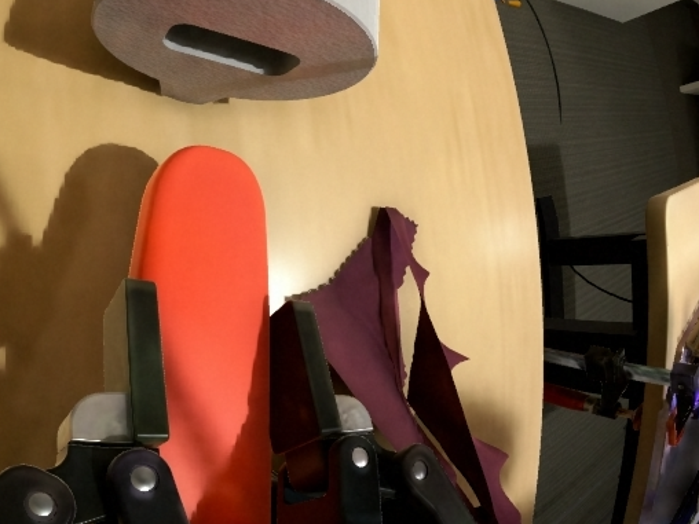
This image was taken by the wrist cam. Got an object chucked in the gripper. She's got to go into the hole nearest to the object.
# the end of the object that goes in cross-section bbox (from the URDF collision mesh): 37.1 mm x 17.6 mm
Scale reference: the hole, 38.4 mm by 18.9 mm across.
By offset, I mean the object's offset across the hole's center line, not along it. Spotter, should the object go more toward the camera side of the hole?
Yes
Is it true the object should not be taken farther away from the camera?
Yes
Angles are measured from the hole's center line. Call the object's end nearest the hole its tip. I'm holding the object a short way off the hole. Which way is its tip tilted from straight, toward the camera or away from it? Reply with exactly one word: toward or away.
away
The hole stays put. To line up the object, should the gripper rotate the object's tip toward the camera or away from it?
Rotate the tip 13° toward the camera.
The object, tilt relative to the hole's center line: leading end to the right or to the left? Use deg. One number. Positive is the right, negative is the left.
-5
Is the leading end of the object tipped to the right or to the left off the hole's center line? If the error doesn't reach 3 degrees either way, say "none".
left
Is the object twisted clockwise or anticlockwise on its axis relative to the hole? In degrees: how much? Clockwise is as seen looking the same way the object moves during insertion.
clockwise, 6 degrees
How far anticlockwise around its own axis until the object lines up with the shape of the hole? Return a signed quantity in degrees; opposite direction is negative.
6
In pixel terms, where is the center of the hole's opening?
(231,51)
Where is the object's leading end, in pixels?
(207,155)
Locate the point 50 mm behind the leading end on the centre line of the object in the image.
(197,324)
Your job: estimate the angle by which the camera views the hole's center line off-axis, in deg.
66 degrees
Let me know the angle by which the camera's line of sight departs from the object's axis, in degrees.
65 degrees
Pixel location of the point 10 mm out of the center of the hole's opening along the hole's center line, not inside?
(226,84)
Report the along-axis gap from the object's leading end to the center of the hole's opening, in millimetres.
26.8 mm
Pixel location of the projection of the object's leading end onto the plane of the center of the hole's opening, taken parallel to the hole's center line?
(220,73)
